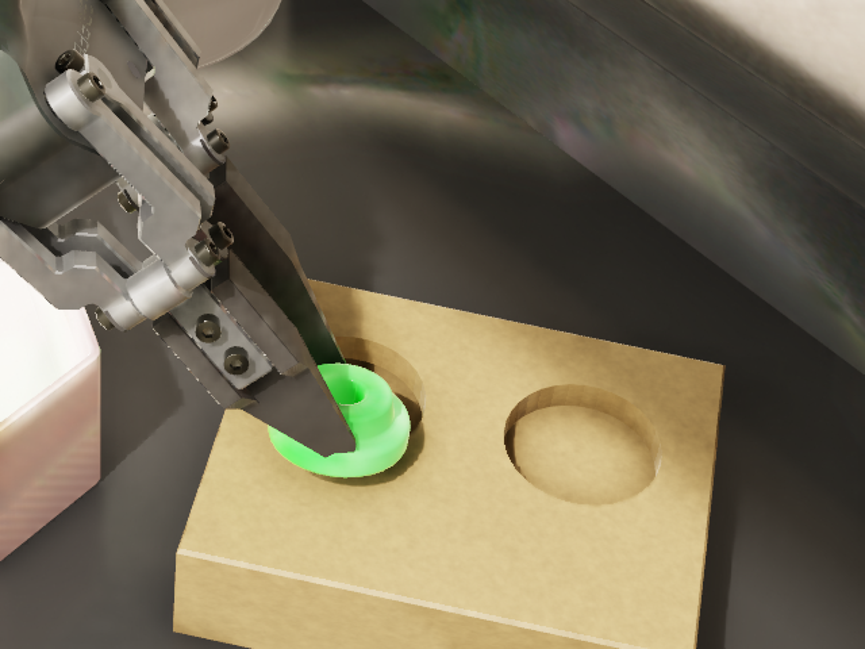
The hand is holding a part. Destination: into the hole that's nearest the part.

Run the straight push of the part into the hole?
Not yet. Swing the part's rear end 12 degrees toward the viewer, pivoting on its lower end. Shift the part 18.6 mm away from the viewer. Then guide it straight in.
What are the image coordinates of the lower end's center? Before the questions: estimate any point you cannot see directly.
[337, 435]
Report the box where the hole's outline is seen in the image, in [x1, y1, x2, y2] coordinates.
[268, 336, 426, 453]
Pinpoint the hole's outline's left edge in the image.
[267, 383]
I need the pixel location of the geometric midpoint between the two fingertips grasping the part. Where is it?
[348, 414]
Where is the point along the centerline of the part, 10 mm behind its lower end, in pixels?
[342, 400]
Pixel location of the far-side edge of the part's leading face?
[342, 395]
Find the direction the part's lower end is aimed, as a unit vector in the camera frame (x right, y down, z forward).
[-0.14, 0.83, 0.54]
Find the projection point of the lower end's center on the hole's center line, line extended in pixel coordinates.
[349, 378]
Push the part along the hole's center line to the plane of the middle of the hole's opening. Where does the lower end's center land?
[335, 450]
